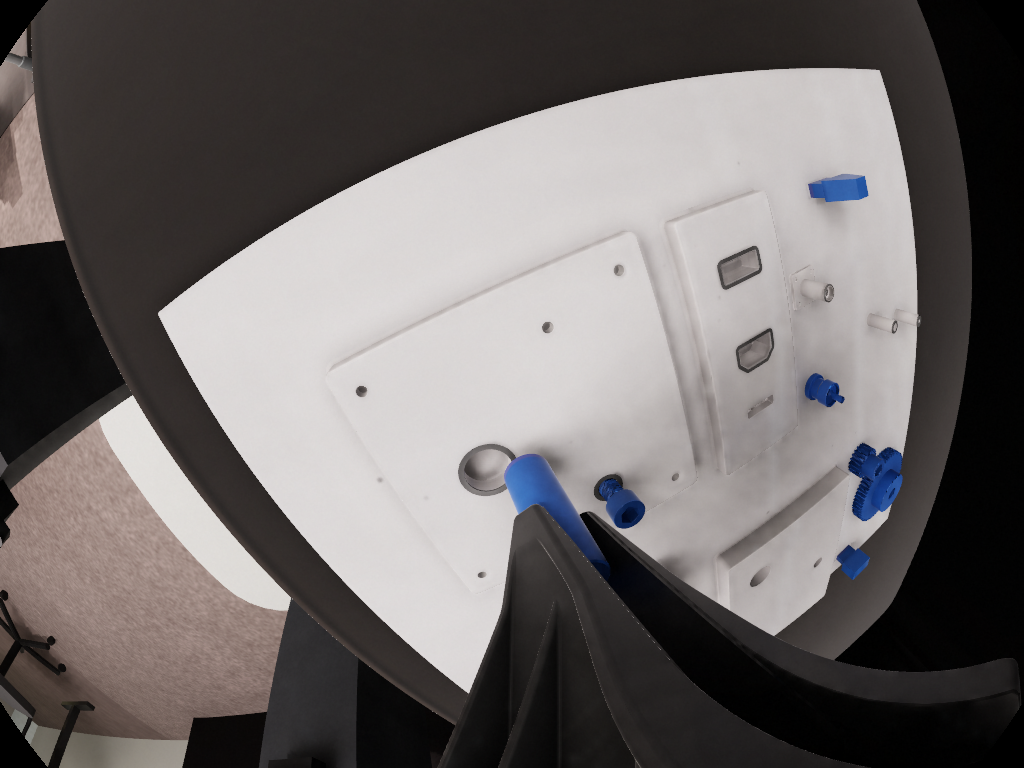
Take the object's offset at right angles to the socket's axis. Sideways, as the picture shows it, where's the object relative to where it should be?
Too far right
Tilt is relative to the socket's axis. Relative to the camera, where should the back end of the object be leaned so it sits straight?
Toward the camera
